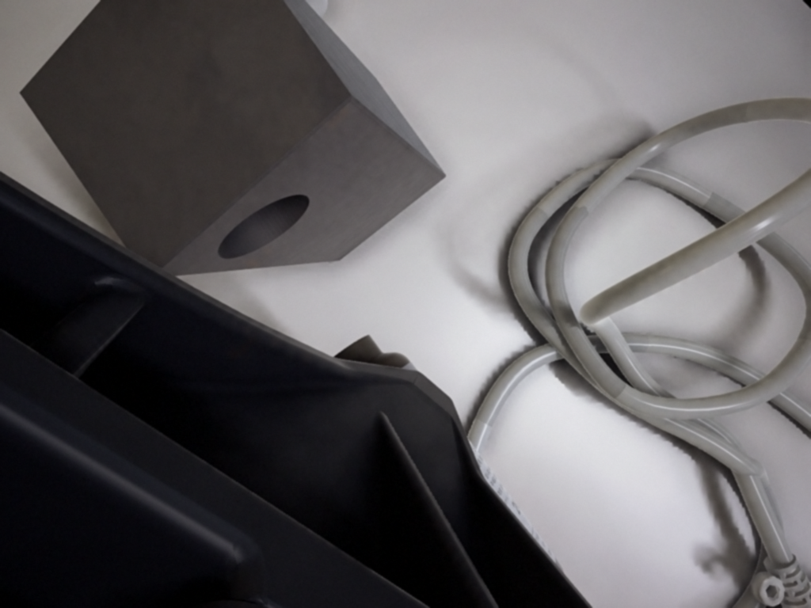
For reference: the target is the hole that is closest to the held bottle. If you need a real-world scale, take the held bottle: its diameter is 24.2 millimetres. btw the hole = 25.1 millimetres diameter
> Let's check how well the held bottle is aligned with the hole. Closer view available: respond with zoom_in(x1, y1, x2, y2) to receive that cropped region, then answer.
zoom_in(110, 160, 400, 450)
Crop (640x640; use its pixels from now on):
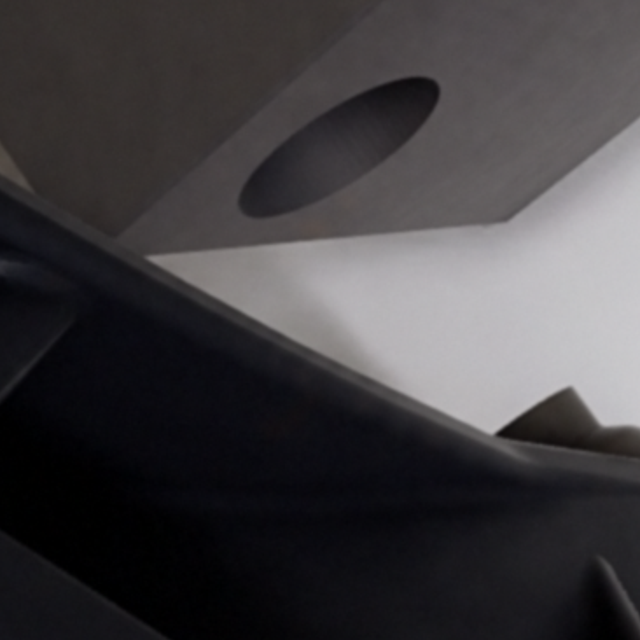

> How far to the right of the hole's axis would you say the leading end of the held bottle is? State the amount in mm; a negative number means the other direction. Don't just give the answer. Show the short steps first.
Leading end at (511, 431), hole at (342, 149)
Gap along the axis ≈ 35.6 mm
Pushed straight in, it lands at (319, 158)
Its miss has a component of 23.5 px to the left
Scale that way ≈ 9.41 px/mm
Offset = 23.5 / 9.41 = 2.5 mm
So: -2.5

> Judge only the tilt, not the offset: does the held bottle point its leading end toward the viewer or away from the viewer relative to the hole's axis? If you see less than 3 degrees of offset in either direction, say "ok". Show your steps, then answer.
If it were straight, the held bottle would be seen about 88° from end-on
It's seen about 84° from end-on
Its back end leans 88 - 84 = 4° toward the viewer, so its leading end points away from the viewer
So: away
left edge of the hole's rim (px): (242, 213)
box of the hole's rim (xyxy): [238, 76, 439, 218]
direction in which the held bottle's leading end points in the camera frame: [-0.60, -0.80, 0.11]
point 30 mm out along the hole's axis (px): (501, 375)
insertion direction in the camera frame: [-0.58, -0.81, 0.04]
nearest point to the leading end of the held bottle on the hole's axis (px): (531, 418)
